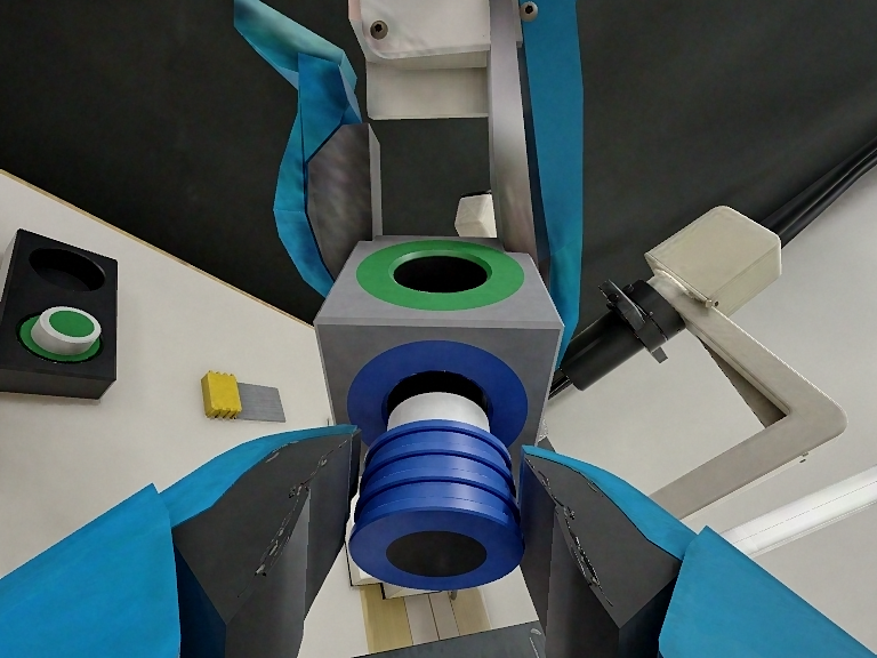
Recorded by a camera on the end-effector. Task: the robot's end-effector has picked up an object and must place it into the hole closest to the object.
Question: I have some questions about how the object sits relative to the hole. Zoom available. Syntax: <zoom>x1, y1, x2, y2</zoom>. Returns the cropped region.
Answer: <zoom>320, 290, 610, 580</zoom>
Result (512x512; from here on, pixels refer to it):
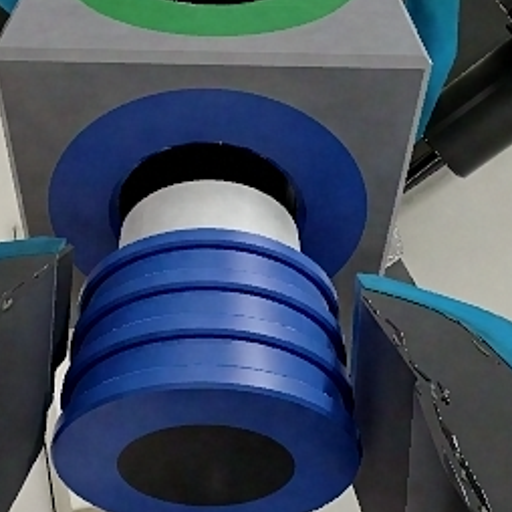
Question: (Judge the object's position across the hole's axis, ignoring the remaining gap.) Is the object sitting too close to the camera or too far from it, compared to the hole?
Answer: Too far
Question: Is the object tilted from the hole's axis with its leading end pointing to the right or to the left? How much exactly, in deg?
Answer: 0°
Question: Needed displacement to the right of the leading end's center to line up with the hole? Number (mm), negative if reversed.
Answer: -0.5
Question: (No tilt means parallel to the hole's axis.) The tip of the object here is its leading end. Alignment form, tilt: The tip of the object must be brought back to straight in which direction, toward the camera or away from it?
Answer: The tip must be brought back 3° away from the camera.
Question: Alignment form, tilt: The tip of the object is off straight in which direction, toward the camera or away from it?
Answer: The tip is off straight by 3° toward the camera.
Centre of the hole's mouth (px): (207, 218)
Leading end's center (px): (209, 239)
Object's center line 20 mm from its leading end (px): (207, 339)
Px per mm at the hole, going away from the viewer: 3.9
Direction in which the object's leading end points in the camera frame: [0.01, -0.59, 0.81]
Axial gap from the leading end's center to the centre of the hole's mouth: 2.7 mm
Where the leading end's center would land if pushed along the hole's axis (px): (209, 228)
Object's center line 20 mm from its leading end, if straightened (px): (207, 335)
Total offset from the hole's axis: 2.7 mm
